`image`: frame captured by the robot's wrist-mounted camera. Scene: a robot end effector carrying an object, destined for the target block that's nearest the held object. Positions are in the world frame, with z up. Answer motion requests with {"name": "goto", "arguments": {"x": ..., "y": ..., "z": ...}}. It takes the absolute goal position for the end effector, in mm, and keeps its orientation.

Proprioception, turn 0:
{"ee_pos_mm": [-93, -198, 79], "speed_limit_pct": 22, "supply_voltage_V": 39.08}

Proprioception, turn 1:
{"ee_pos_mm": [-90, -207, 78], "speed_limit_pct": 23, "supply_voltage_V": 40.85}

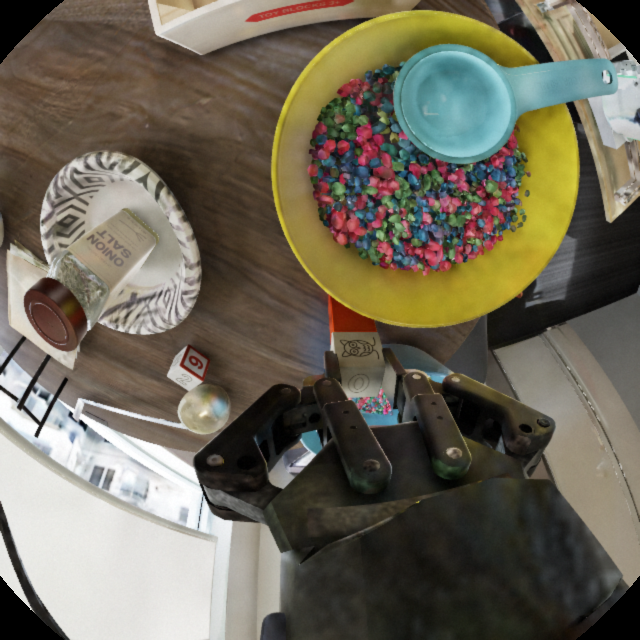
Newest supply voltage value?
40.85 V
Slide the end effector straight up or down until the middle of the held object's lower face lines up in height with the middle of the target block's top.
{"name": "goto", "arguments": {"x": -90, "y": -207, "z": 76}}
